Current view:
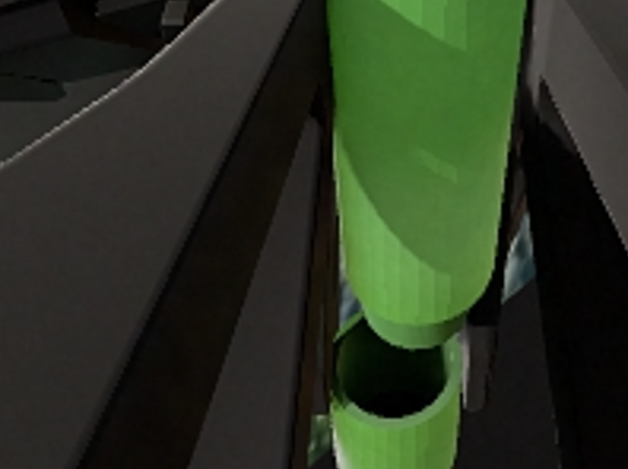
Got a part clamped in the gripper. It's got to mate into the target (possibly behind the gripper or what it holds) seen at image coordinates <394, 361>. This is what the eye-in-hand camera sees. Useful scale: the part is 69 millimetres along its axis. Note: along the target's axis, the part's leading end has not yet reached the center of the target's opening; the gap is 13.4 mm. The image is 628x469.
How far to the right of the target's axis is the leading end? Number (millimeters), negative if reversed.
+3

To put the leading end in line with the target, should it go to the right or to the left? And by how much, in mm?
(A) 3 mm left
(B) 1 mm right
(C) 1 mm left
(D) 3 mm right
A

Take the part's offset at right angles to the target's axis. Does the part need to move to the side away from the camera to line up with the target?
No

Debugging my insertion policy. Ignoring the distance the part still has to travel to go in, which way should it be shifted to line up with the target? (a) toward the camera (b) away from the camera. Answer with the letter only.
a

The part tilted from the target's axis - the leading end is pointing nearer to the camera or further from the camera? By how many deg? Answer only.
Further, 3.8°

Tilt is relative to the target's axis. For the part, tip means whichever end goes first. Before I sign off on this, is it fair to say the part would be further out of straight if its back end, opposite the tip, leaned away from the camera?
No
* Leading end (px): [417, 295]
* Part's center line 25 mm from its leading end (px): [419, 183]
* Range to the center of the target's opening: 13.8 cm
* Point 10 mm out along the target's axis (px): [394, 321]
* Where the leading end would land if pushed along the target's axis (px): [417, 350]
